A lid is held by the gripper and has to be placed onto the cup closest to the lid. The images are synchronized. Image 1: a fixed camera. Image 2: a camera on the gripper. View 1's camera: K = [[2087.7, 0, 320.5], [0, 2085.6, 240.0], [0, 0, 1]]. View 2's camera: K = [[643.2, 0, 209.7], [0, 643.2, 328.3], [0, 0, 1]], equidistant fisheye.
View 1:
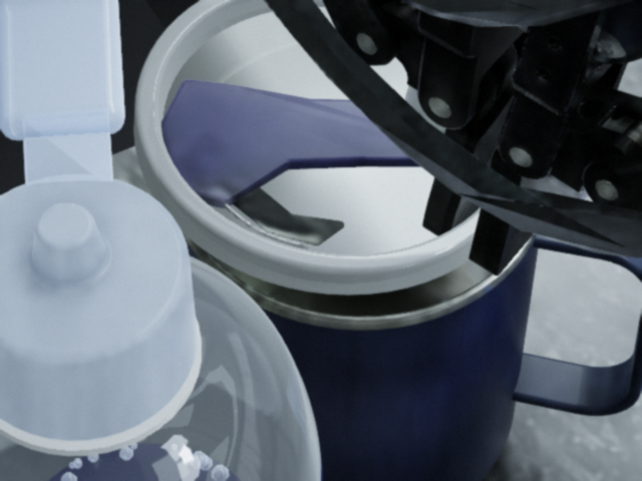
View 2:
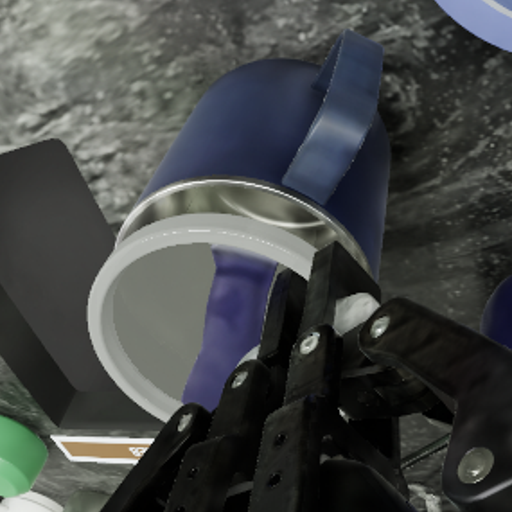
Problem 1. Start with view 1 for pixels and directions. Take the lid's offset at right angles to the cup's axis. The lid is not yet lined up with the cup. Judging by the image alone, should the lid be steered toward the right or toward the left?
Toward the right

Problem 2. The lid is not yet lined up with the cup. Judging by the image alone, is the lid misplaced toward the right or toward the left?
Toward the left

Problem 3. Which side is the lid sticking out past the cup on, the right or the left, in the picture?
left

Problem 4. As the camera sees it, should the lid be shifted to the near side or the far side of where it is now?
the far side

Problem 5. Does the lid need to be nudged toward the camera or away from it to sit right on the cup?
Away from it

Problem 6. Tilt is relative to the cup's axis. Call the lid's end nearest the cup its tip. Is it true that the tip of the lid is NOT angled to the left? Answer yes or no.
no

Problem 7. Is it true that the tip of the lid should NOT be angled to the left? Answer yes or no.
yes

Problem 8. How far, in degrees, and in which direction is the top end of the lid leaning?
5.0° to the right
